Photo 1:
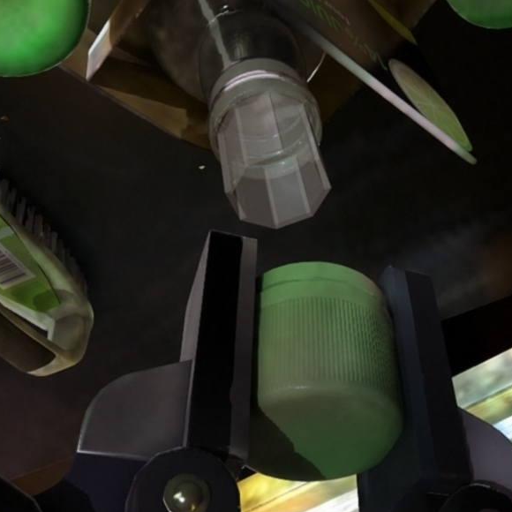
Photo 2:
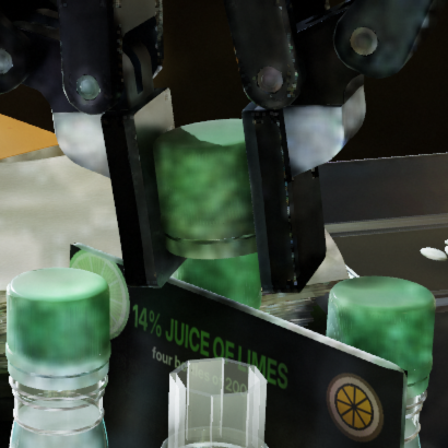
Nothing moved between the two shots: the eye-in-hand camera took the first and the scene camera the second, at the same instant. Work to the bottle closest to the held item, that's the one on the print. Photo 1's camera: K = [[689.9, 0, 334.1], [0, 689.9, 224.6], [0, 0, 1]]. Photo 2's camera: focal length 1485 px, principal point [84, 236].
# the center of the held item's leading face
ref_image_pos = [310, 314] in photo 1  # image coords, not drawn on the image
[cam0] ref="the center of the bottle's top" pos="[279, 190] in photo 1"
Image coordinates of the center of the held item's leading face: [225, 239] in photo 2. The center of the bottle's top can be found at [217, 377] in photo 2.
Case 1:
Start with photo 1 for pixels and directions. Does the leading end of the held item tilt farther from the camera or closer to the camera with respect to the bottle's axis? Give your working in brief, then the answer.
If it were straight, the held item would be seen about 52° from end-on
It's seen about 50° from end-on
Its tail end leans 52 - 50 = 2° closer to the camera, so its leading end points farther from the camera
Answer: farther
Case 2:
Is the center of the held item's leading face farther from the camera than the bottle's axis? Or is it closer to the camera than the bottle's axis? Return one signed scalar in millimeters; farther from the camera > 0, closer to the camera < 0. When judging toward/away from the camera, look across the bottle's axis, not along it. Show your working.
Photo 1: leading end at [310, 314], bottle at [279, 190]
Photo 2: leading end at [225, 239], bottle at [217, 377]
Let g be the gap along the axis, d the offset away from photo 1's camera, and s the offset to the right in photo 1
s ≈ 0.5 mm
In photo 1 it looks 20.8 mm out along the axis: 0.66 g + 0.75 d = 20.8
In photo 2 it looks 28.4 mm out along the axis: 0.91 g - 0.42 d + 0.06 s = 28.4
Solving: g = 31.3 mm, d = 0.2 mm
Answer: 0.2
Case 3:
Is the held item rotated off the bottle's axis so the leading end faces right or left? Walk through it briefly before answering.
Leading end at [310, 314]
20 mm back along its center line: [315, 423]
If it were straight, that would be at [334, 423]
The difference has a component of 19.1 px left
At about 7.07 px/mm, that's 19.1 / 7.07 = 2.7 mm
Its tail end leans asin(2.7 / 20) = 8° that way, so its leading end points right
Answer: right
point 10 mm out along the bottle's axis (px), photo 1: [286, 225]
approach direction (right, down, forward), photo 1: [-0.20, -0.68, 0.70]
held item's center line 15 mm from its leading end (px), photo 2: [217, 170]
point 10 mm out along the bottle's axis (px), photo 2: [219, 334]
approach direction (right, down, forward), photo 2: [0.00, 0.94, 0.33]
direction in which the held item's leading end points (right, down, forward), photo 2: [0.14, 0.95, 0.29]
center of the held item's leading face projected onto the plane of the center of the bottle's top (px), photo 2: [220, 377]
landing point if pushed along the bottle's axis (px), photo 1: [281, 190]
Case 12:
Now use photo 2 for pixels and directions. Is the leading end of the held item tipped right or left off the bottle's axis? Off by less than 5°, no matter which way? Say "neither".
right
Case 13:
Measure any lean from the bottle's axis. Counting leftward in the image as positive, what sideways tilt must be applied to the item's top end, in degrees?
-8°
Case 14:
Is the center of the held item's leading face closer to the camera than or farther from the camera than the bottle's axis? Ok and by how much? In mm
0.1 mm closer
